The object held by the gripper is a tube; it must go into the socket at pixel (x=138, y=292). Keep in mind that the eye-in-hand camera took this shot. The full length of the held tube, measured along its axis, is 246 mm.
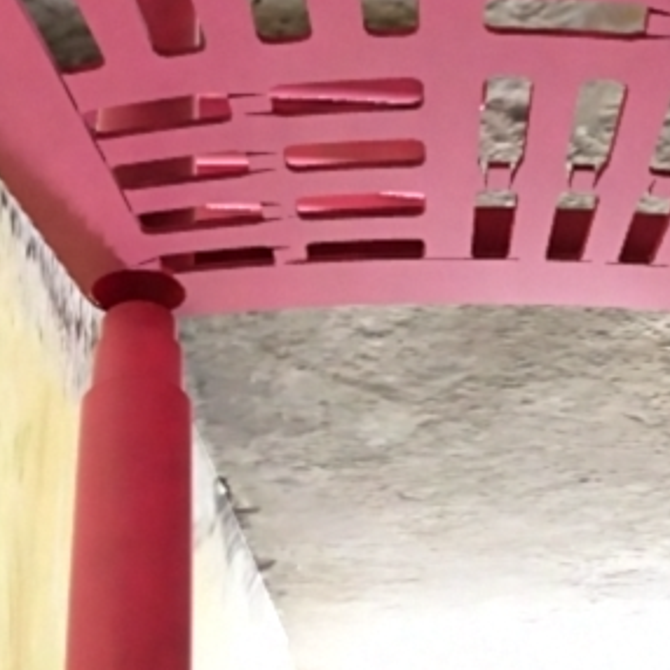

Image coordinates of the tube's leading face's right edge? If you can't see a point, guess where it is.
[177, 327]

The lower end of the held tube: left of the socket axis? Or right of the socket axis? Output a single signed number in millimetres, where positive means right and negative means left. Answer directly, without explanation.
0

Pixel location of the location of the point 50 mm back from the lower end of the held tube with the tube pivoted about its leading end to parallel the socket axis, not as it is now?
[129, 528]

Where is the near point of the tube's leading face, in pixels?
[140, 300]

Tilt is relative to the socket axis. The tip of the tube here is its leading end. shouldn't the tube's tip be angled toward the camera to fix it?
yes

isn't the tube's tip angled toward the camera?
no

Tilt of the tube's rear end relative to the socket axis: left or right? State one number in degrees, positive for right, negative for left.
0.6

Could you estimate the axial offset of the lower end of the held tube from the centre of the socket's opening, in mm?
3 mm

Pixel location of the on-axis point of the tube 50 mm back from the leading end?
[133, 508]

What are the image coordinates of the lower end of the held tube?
[139, 326]

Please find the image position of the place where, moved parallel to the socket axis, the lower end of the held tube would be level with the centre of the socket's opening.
[139, 316]

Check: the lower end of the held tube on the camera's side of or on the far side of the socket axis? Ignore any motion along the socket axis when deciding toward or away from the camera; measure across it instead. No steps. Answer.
Far side

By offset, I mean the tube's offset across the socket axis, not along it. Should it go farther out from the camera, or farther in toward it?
Farther in toward the camera, 11 mm.

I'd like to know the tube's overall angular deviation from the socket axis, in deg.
12.8°
